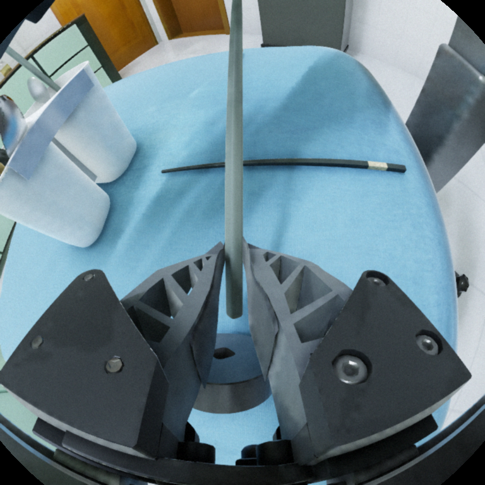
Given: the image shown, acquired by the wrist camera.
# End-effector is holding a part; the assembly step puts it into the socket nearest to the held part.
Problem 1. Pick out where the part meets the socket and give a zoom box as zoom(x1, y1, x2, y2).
zoom(150, 250, 290, 390)
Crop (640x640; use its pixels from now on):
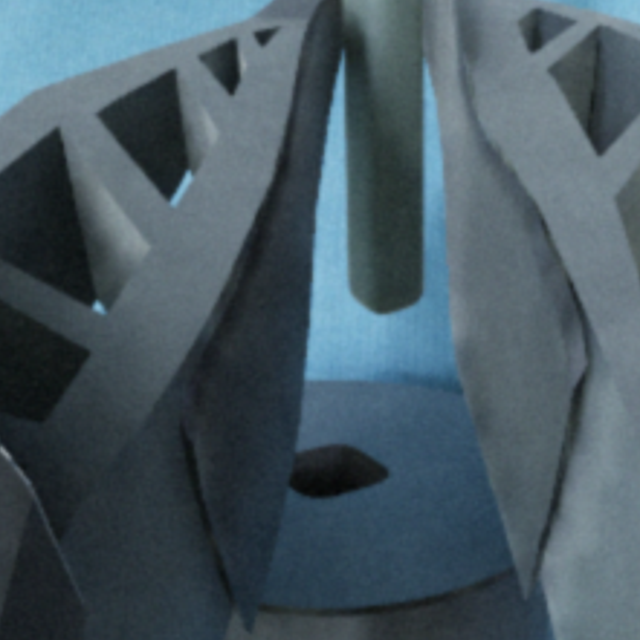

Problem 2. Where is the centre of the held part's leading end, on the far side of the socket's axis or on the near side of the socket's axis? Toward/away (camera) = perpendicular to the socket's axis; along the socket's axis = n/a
near side

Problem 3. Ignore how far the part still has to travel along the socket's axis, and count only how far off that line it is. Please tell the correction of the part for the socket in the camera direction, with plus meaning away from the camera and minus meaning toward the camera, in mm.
+3.3 mm

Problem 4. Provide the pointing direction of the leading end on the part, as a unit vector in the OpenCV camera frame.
[0.00, 0.98, 0.19]

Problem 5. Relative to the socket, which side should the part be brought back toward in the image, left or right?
Left

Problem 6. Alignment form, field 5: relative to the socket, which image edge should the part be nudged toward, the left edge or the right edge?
Left edge

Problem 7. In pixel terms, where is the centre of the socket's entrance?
x=328, y=469

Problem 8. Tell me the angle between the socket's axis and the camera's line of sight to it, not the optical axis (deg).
62

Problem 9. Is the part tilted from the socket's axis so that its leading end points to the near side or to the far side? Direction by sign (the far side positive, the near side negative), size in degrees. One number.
12

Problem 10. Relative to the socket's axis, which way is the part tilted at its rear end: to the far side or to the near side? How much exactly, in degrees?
12 degrees to the near side

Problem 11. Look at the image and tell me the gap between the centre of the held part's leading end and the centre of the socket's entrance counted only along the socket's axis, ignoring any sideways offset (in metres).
0.0224

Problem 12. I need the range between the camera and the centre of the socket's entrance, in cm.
11.9 cm

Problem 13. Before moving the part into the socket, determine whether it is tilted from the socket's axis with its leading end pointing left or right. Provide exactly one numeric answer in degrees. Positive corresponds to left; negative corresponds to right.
-1

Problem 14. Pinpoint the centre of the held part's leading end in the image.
x=386, y=300
